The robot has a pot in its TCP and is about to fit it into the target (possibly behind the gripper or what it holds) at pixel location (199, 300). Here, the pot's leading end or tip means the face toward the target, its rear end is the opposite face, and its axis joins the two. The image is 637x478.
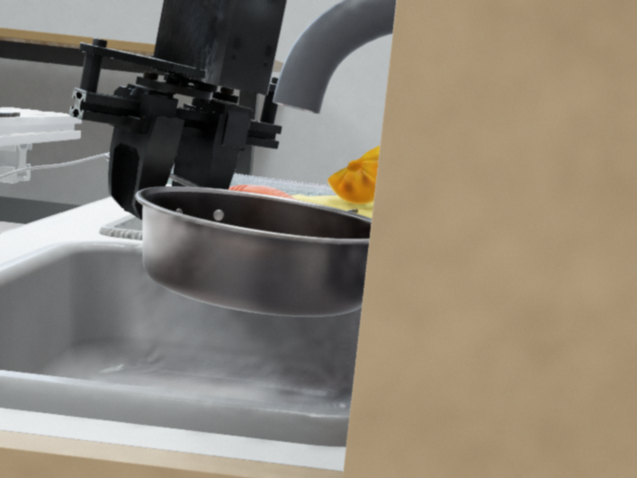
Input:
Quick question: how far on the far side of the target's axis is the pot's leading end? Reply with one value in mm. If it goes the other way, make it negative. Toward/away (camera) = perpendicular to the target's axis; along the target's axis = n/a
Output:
-5
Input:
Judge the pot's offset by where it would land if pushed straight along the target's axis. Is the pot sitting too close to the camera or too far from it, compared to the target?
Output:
Too close
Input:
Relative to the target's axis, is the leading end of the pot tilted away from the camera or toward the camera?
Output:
away
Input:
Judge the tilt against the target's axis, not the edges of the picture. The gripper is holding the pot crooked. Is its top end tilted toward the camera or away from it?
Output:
toward
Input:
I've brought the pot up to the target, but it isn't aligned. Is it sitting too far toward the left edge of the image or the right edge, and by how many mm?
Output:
The right edge, 21 mm
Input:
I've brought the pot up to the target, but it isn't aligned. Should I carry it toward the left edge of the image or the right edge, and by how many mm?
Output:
The left edge, 21 mm
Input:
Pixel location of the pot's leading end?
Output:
x=256, y=288
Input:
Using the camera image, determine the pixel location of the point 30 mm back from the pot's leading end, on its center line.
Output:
x=268, y=210
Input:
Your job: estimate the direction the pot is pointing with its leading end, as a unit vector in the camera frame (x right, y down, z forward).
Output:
[-0.16, 0.97, 0.18]
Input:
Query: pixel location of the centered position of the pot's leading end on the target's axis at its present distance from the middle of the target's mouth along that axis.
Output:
x=200, y=281
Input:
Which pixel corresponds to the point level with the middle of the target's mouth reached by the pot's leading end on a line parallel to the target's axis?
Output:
x=254, y=308
